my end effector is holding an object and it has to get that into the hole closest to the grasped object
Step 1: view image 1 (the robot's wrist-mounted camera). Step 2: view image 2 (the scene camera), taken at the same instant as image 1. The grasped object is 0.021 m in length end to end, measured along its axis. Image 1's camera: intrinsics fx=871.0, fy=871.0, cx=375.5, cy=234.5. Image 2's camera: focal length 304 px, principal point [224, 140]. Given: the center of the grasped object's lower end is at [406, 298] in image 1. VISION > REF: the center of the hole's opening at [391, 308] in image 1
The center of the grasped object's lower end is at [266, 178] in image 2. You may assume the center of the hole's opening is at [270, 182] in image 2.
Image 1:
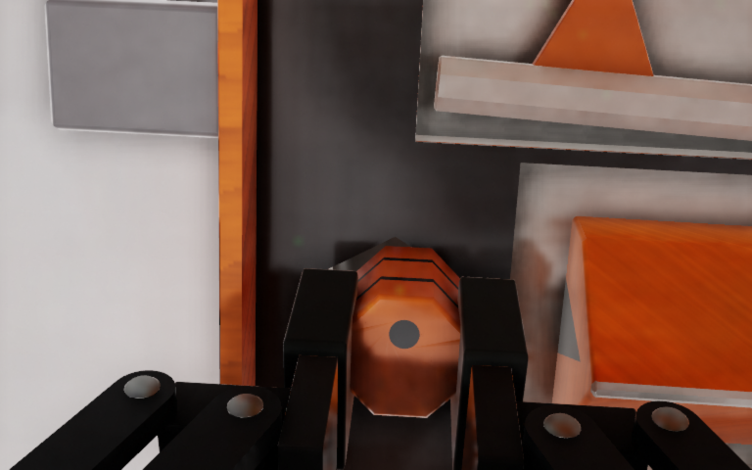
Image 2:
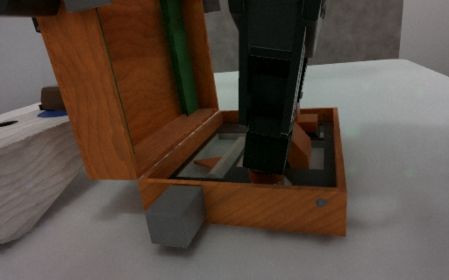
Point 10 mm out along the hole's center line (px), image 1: [388, 335]
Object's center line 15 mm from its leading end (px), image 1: [404, 339]
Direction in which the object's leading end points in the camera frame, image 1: [0.05, -0.26, 0.96]
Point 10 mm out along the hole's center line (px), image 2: [268, 163]
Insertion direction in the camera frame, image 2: [0.11, 0.93, 0.34]
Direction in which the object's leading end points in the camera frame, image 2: [0.12, 0.94, 0.33]
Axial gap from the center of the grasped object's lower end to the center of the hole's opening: 1 mm
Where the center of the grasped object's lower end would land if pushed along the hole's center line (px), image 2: [266, 180]
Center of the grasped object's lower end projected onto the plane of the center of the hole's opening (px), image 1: [406, 295]
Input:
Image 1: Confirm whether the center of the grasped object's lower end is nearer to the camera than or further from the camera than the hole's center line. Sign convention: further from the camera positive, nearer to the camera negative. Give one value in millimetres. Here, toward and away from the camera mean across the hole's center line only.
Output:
-2
